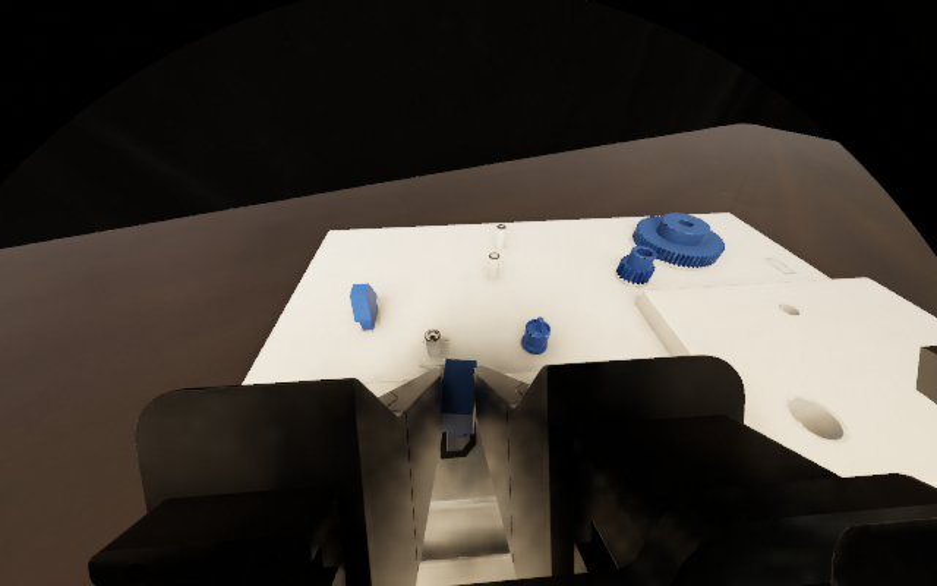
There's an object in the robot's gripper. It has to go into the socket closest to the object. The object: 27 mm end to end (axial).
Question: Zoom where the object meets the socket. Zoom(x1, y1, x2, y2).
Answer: zoom(390, 350, 540, 500)
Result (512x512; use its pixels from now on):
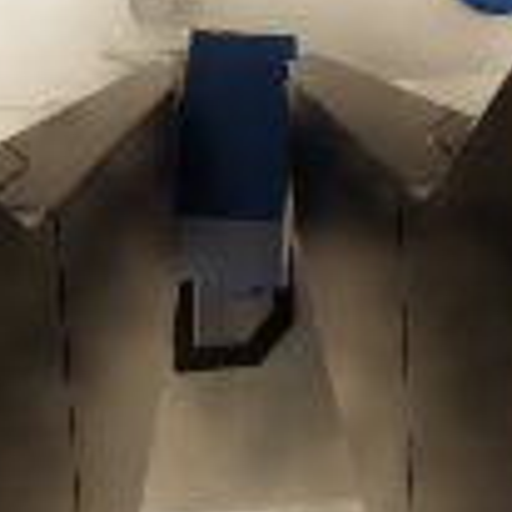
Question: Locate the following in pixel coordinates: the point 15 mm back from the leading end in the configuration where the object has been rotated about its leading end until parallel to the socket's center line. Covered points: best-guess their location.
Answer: (240, 174)
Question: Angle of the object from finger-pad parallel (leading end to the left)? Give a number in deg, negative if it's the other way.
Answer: 0
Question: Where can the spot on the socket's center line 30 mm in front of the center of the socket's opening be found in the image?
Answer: (220, 153)
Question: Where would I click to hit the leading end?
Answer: (244, 228)
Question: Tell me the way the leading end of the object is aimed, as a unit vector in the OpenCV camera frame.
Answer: [0.02, 0.73, 0.68]
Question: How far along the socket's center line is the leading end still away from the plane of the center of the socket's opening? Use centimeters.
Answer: 0.64 cm
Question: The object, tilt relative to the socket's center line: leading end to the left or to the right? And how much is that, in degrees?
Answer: 0°
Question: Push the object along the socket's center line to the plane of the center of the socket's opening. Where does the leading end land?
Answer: (245, 248)
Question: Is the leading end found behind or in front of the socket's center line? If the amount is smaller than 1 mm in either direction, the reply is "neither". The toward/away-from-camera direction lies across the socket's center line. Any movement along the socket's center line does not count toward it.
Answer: Behind
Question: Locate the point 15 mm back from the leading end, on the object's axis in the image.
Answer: (239, 171)
